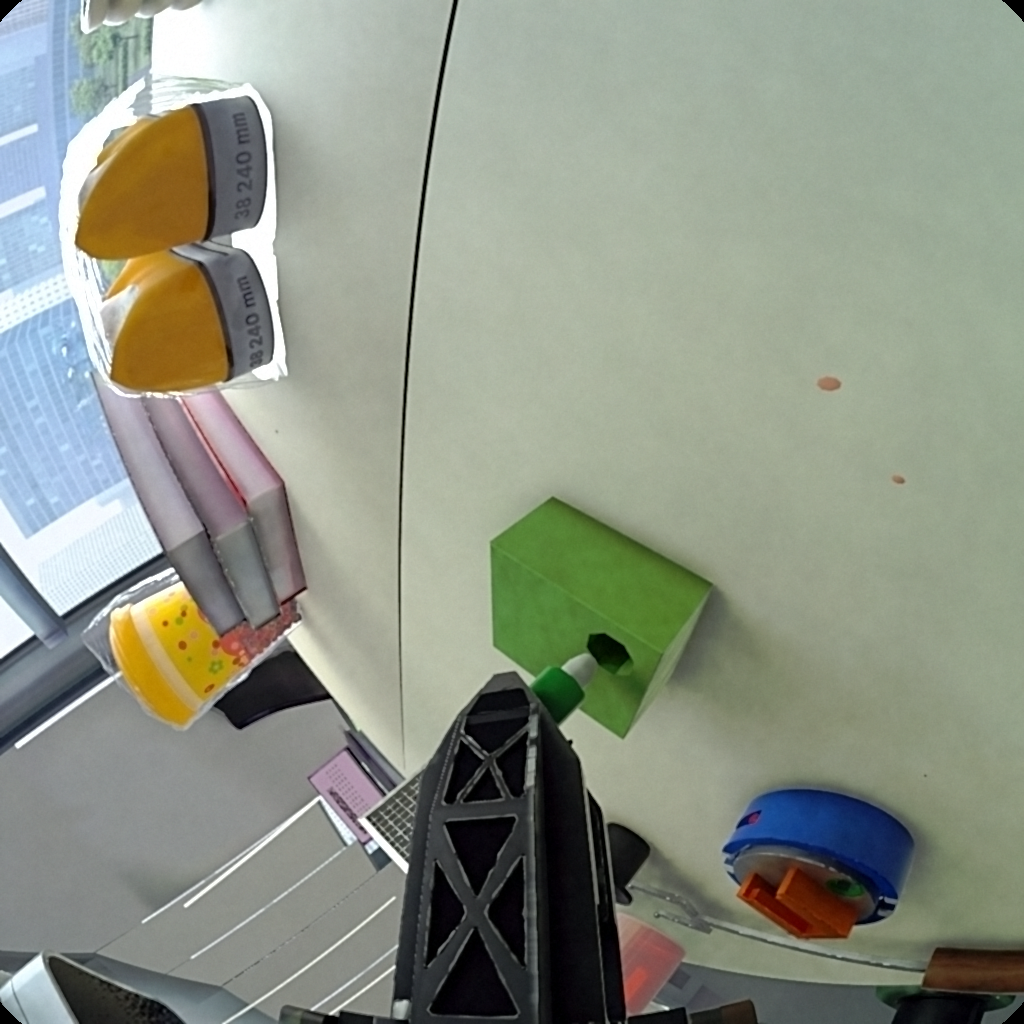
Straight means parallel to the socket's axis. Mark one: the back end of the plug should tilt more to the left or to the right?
right
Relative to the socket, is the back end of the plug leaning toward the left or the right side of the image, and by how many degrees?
Toward the left side, 2 degrees
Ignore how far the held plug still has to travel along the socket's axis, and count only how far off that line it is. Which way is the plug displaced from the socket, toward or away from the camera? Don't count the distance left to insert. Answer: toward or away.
away
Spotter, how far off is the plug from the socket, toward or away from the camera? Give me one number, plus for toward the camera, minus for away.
-3 mm
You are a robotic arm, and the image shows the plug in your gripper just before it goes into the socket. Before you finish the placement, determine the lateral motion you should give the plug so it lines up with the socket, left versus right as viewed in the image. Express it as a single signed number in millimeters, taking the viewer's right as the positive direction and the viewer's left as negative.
+3 mm
